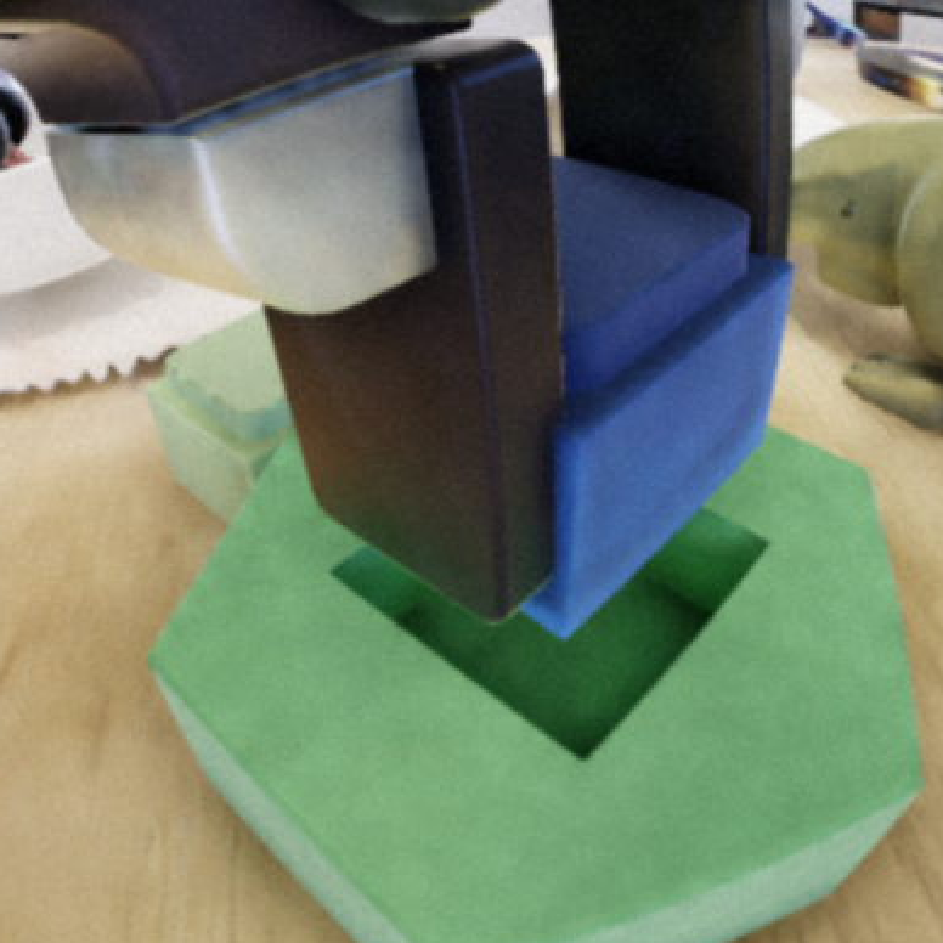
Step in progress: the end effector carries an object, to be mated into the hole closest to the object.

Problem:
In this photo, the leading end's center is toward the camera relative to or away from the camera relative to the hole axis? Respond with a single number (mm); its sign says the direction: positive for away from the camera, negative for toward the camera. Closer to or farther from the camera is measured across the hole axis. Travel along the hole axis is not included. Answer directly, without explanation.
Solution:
4

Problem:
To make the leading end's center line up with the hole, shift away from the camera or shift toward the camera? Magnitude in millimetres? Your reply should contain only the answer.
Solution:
Toward, 4 mm

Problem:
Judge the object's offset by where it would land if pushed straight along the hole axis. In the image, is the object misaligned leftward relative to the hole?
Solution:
Yes

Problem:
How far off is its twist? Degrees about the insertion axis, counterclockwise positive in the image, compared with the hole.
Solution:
-1.8

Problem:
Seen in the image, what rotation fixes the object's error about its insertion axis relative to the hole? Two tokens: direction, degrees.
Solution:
anticlockwise 1.8

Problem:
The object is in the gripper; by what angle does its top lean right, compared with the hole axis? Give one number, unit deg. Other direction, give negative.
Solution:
-0.3

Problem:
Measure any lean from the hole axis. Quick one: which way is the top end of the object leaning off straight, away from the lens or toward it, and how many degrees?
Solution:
Toward the lens, 1.7°

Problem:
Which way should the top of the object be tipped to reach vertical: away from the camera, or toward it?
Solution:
away
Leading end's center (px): (542, 452)
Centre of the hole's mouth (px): (556, 559)
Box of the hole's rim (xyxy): [327, 423, 771, 762]
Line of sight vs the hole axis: 44.8°
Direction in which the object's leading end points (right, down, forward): [0.18, 0.76, 0.62]
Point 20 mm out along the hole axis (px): (564, 392)

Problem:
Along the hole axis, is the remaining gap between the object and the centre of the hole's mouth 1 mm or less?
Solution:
No
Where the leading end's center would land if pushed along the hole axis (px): (540, 533)
